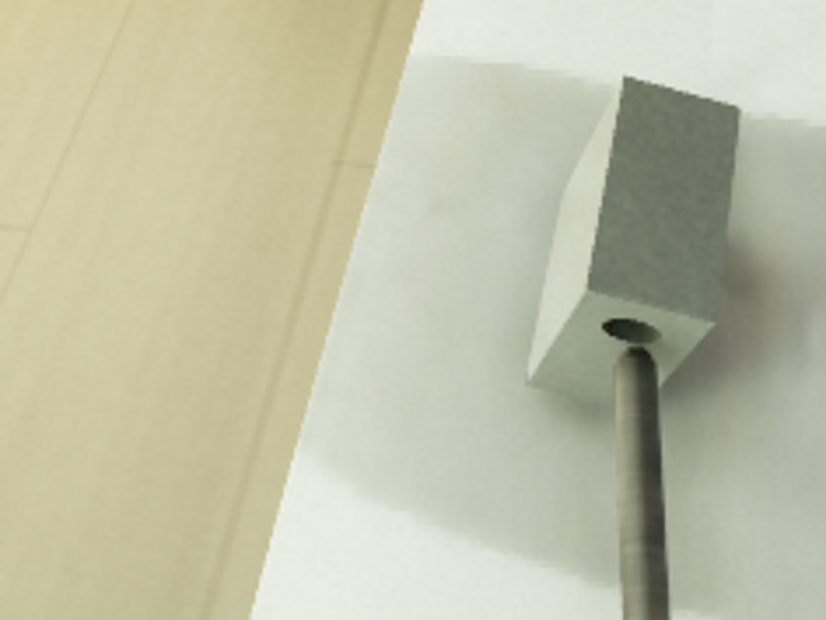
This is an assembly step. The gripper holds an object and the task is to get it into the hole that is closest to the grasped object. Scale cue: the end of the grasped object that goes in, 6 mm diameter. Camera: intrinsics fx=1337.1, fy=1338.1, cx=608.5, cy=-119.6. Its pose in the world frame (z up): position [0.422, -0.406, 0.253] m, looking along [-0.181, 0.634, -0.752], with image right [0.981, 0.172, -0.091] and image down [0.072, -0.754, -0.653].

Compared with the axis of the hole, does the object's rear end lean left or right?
Right
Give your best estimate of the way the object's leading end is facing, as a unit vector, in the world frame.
[-0.20, 0.98, 0.02]
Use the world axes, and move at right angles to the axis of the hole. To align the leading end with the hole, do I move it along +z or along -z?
+z
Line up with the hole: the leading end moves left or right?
Left
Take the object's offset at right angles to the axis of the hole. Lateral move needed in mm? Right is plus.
-0.8 mm
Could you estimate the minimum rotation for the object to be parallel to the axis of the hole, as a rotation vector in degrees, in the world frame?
[-1, 0, -11]
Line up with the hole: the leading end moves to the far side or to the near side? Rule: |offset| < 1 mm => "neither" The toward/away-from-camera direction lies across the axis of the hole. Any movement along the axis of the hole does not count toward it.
Near side
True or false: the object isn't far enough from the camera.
False
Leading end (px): (634, 351)
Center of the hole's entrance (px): (631, 331)
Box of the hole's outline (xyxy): [601, 318, 661, 343]
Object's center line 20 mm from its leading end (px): (641, 505)
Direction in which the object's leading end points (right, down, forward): [-0.03, -0.76, 0.64]
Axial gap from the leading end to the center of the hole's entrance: 0.5 mm
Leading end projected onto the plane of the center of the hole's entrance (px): (635, 347)
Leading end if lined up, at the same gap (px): (631, 335)
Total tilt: 11 deg
